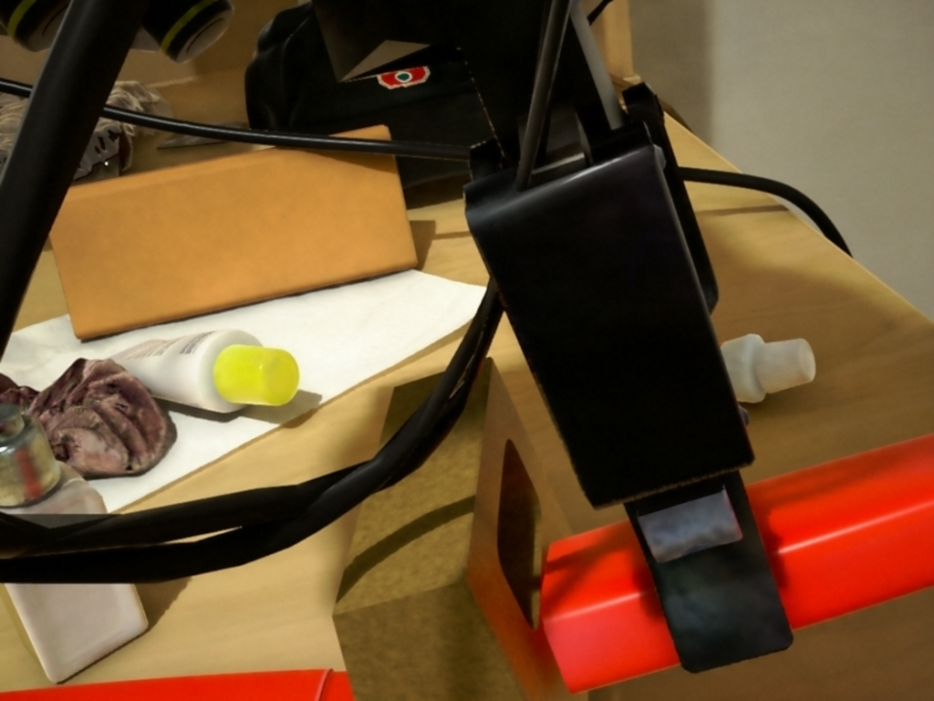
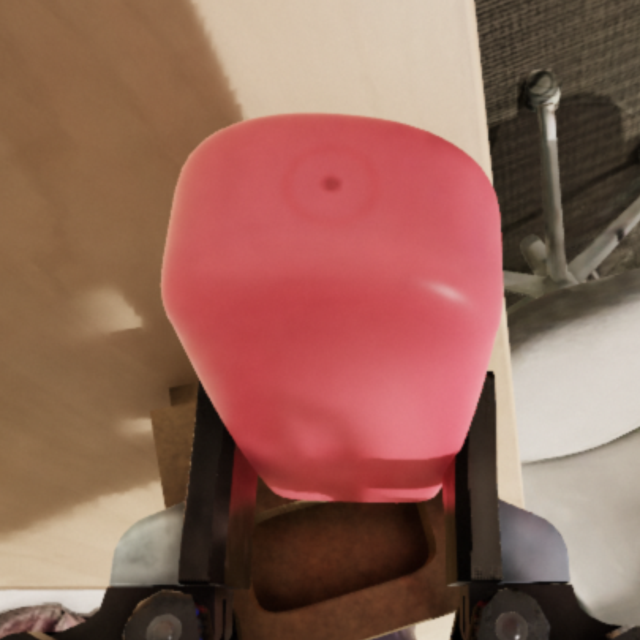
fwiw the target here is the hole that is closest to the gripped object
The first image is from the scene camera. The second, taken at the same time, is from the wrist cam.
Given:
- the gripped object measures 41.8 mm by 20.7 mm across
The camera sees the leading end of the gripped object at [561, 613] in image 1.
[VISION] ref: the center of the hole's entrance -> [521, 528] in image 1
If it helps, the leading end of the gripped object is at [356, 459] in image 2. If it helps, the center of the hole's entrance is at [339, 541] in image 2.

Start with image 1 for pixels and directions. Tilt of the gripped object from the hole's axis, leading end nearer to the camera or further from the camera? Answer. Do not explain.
nearer
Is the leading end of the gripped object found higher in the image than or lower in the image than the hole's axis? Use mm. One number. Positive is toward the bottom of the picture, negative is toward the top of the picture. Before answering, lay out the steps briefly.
Leading end at [561, 613], hole at [521, 528]
Gap along the axis ≈ 2.7 mm
Pushed straight in, it lands at [549, 616]
Its miss has a component of 91.6 px toward the bottom of the picture
Scale that way ≈ 4.76 px/mm
Offset = 91.6 / 4.76 = 19.2 mm
Answer: 19.2
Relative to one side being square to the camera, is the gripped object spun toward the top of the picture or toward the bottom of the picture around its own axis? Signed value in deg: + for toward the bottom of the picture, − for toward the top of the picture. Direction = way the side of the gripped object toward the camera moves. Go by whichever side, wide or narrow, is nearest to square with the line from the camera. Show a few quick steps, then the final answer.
Across its leading end, its midline runs from [544, 570] to [578, 655]
Square to the camera, that would run from [547, 566] to [575, 661]
So it's rolled about 23° toward the bottom of the picture
Answer: 23
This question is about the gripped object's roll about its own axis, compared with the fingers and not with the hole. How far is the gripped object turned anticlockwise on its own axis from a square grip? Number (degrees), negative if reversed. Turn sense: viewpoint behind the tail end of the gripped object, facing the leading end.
-1
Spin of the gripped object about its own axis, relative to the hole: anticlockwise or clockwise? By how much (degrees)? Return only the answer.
clockwise, 17°
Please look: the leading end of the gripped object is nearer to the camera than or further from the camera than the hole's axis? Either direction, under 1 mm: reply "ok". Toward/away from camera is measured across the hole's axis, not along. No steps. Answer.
further
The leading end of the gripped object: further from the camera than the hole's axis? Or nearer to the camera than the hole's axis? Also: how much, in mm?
further, 4.3 mm
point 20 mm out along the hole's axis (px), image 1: [610, 504]
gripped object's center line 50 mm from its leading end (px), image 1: [790, 545]
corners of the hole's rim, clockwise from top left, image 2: [233, 518], [415, 470], [443, 565], [254, 622]
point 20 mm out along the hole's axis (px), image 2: [340, 531]
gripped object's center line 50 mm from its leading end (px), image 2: [350, 395]
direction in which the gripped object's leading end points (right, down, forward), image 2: [-0.07, 0.33, 0.94]
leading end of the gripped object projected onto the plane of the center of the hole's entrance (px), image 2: [355, 462]
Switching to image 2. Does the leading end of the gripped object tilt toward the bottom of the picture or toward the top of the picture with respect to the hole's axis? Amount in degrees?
up, 1°
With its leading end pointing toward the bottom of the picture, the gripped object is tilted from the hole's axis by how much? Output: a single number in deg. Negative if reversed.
-1
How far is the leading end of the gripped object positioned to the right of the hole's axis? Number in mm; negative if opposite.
3.3
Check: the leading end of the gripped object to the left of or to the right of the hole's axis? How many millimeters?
right, 3.3 mm
